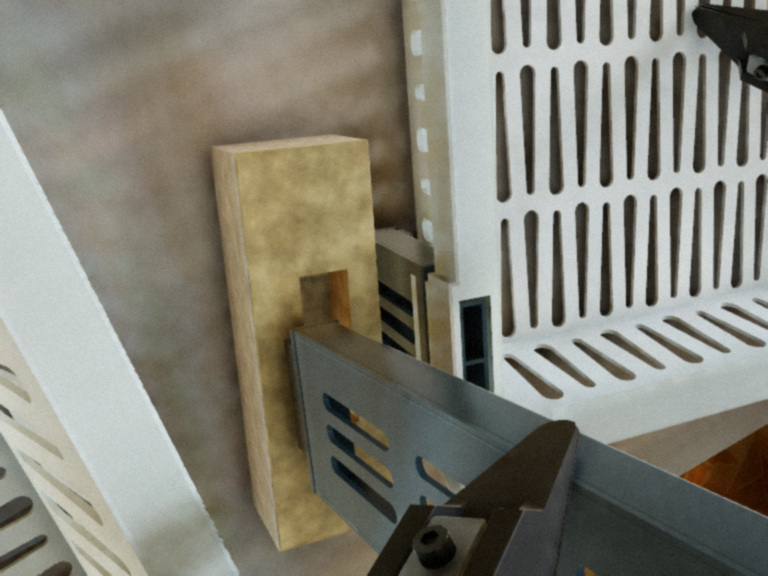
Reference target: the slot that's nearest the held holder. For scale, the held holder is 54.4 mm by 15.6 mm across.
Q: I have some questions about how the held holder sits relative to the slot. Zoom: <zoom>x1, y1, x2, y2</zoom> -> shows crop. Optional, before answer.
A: <zoom>140, 156, 560, 576</zoom>
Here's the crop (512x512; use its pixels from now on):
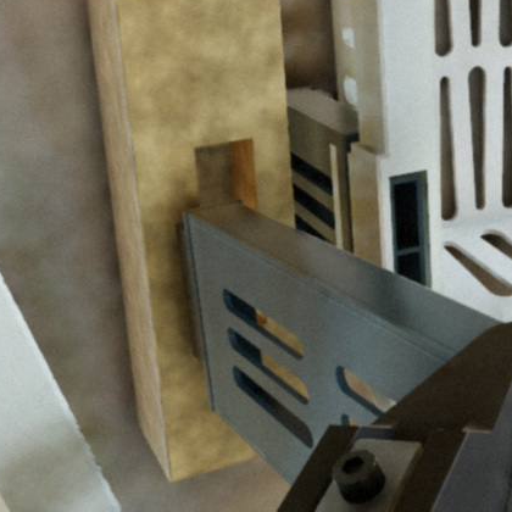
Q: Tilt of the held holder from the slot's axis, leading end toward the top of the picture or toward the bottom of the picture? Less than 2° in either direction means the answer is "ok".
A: Down
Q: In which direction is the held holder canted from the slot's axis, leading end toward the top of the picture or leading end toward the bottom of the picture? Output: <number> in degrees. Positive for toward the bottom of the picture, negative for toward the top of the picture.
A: +4.2
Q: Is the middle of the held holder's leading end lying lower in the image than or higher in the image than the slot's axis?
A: Lower
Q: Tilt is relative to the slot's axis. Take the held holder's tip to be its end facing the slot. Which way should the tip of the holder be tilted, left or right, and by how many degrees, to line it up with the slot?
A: Right, 3.3 degrees
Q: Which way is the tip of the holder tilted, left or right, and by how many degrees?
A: Left, 3.3 degrees
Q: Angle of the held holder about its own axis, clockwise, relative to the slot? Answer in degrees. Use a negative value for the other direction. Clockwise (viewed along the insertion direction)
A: -0.8
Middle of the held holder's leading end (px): (199, 287)
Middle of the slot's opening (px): (232, 238)
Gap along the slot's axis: 2.0 mm
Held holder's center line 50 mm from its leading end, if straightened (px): (265, 358)
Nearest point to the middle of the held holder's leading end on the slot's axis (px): (234, 240)
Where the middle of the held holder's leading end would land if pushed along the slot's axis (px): (197, 284)
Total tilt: 5.4°
